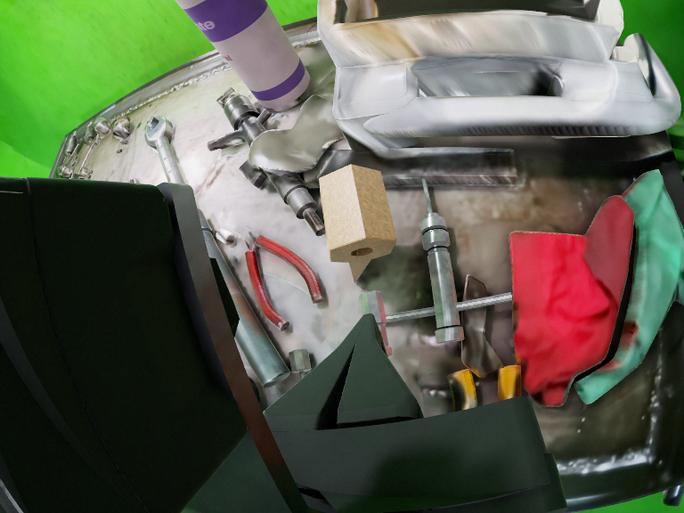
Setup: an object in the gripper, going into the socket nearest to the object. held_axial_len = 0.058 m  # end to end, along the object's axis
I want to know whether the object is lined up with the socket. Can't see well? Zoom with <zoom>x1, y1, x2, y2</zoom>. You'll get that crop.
<zoom>310, 230, 420, 340</zoom>
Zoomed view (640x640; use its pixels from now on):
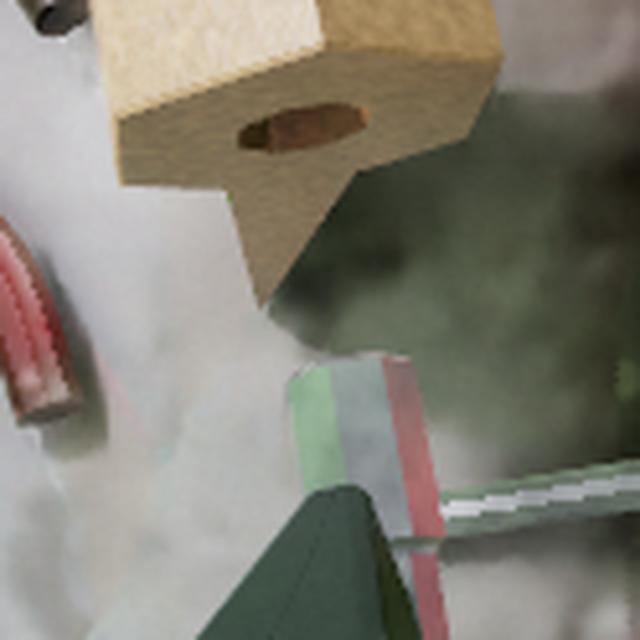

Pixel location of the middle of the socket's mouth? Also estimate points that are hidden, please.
(304, 128)

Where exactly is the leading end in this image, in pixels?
(346, 370)

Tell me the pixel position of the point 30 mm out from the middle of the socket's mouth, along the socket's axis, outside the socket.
(359, 436)

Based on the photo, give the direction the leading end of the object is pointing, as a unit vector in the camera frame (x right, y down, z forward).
[-0.14, -0.91, 0.38]

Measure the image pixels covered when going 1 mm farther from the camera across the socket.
3.3

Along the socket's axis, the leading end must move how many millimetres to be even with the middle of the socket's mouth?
24.5 mm

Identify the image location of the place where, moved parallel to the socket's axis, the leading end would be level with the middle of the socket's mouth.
(300, 116)

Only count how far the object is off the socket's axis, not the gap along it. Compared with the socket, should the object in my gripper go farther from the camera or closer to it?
It should go farther from the camera.
